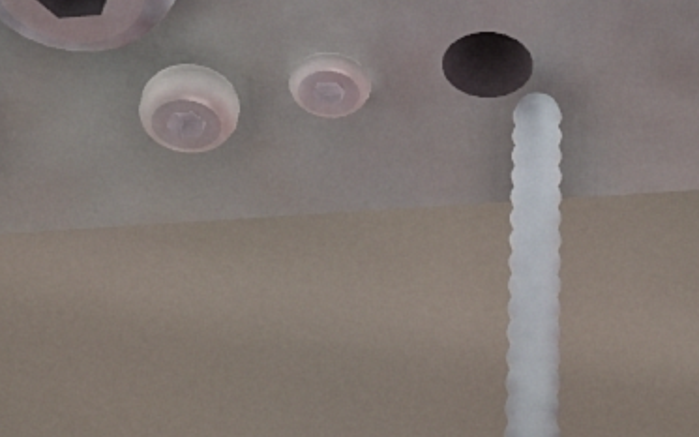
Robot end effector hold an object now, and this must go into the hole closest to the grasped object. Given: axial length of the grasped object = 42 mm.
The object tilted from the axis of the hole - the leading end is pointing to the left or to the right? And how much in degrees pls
0°
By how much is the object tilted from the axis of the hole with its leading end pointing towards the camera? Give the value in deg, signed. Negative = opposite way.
-1
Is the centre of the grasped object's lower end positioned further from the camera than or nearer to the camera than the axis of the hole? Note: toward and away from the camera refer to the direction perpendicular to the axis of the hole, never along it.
further
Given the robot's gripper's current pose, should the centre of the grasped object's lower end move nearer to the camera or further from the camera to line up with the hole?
nearer
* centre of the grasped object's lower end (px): [537, 107]
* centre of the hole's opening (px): [487, 65]
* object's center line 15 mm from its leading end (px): [534, 276]
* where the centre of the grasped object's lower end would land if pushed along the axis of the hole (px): [537, 90]
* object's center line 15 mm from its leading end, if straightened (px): [536, 279]
